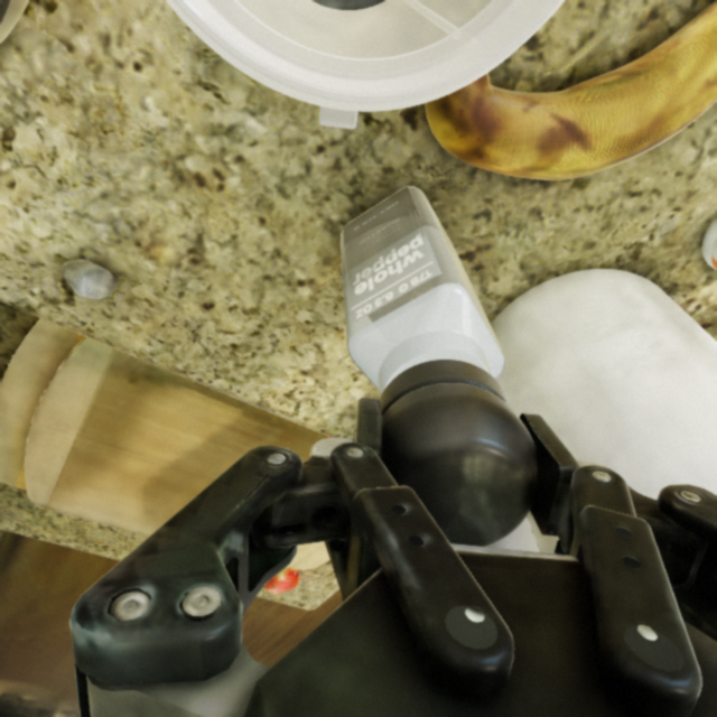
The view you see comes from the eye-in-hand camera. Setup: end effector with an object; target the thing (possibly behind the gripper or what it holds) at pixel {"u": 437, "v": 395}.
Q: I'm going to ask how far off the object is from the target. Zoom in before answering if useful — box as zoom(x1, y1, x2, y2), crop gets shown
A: zoom(290, 310, 580, 600)
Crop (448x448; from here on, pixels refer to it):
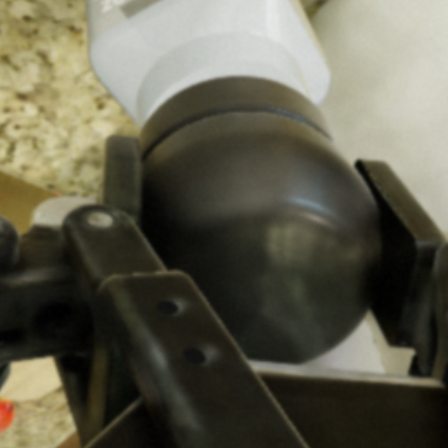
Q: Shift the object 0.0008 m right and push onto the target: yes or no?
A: No. Swing the object's tail end 2.6° right and 9.4° away from the camera, pivoting on its leading end. Then make that move, and push it straight on.
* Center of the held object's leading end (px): [233, 162]
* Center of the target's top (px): [228, 130]
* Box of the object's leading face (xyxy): [132, 74, 335, 240]
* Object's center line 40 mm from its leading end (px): [256, 288]
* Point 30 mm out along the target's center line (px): [253, 224]
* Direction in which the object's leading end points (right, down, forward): [0.04, -0.49, 0.87]
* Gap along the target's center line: 0.0111 m
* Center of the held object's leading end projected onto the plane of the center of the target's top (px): [224, 131]
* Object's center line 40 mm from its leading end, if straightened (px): [272, 309]
